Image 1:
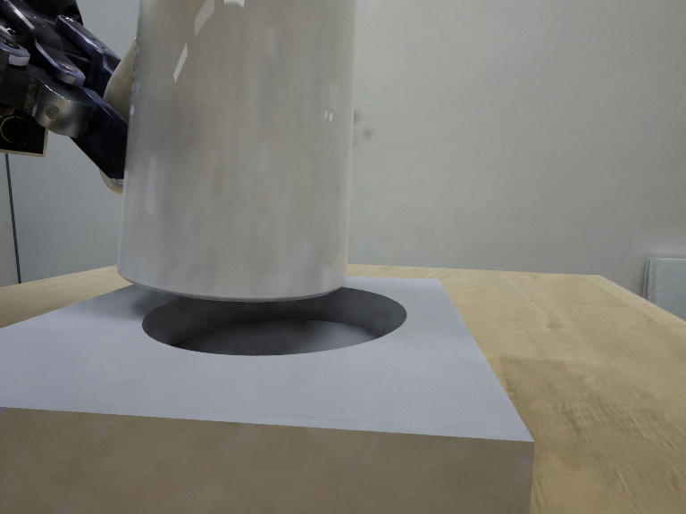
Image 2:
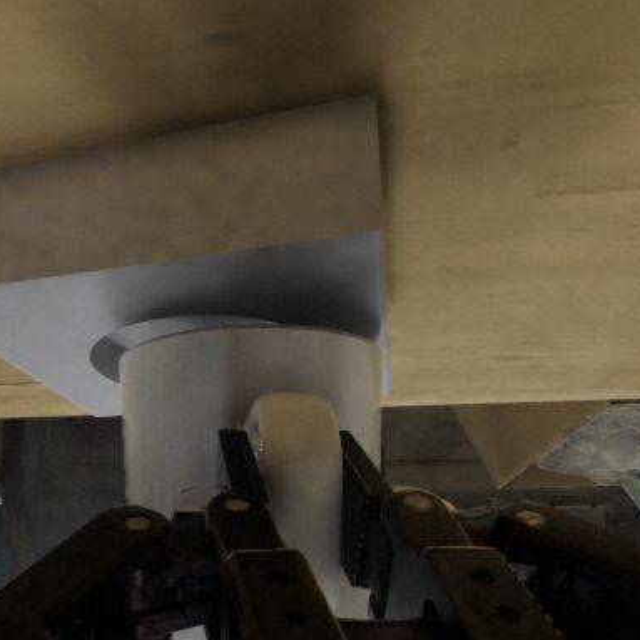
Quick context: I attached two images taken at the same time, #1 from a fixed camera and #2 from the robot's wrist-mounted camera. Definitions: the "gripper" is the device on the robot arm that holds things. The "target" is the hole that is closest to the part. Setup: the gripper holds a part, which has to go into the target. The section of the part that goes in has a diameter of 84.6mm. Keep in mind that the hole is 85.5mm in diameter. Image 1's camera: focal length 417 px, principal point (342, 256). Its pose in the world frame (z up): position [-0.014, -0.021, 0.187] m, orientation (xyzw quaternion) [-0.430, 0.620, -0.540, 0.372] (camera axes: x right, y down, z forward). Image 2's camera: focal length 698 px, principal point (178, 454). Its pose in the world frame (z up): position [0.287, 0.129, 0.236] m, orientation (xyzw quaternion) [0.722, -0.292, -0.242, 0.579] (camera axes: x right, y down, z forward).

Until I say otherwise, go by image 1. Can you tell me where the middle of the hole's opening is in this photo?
(280, 309)

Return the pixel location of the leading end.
(238, 272)

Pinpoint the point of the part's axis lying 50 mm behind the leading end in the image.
(247, 141)

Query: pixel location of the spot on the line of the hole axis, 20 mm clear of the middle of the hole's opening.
(279, 251)

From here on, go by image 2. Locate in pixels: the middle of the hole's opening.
(206, 363)

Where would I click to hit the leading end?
(248, 361)

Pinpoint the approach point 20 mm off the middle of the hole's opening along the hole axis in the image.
(206, 415)

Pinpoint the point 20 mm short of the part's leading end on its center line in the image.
(249, 422)

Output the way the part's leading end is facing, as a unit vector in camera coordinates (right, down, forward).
[-0.01, -0.99, 0.11]

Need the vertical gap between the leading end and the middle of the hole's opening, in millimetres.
8.8 mm

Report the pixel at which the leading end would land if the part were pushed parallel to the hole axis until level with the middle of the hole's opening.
(248, 335)

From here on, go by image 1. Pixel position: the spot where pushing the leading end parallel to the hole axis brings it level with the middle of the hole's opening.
(239, 294)

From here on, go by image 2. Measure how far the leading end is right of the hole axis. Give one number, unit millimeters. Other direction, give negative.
+14.5

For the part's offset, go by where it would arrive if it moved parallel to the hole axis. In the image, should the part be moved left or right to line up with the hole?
Left

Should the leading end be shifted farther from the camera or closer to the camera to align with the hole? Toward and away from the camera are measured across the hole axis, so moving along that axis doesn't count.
Farther

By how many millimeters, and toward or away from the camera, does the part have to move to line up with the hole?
26.0 mm away from the camera.

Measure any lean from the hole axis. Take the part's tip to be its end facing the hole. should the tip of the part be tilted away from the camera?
yes

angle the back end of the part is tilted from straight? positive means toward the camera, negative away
-6°

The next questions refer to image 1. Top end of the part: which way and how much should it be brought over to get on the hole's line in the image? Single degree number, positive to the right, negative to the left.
-5°

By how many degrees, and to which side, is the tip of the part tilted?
5° to the left
